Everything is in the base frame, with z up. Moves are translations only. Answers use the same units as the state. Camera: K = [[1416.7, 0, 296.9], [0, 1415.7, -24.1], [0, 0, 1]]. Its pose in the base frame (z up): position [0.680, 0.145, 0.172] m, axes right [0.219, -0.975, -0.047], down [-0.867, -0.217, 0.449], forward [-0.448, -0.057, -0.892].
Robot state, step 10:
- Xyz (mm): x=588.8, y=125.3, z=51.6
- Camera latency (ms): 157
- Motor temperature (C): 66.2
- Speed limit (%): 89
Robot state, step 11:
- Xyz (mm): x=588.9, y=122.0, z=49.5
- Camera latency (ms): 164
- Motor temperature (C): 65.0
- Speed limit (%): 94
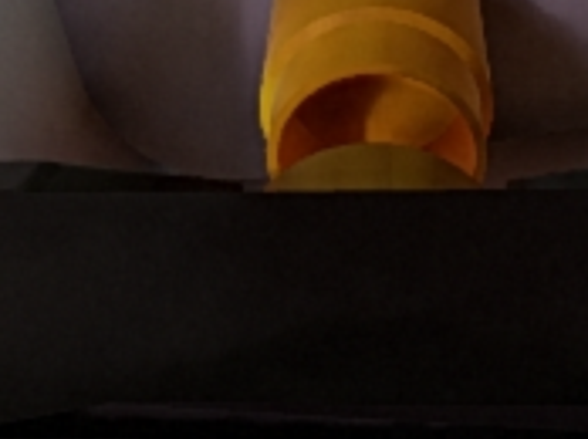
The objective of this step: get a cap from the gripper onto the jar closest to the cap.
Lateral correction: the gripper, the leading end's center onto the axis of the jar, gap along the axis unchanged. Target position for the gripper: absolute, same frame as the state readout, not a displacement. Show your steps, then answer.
Now at x=588.9, y=122.0, z=49.5
Move by x=0.4, y=0.0, z=0.0
x: 588.9 + 0.4 = 589.3
y: 122.0 + 0.0 = 122.0
z: 49.5 + 0.0 = 49.5
Final answer: x=589.3, y=122.0, z=49.5
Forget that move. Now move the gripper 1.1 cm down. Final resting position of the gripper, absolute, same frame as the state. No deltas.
x=588.9, y=122.0, z=38.5
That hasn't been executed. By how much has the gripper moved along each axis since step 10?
x=0.1, y=-3.3, z=-2.1
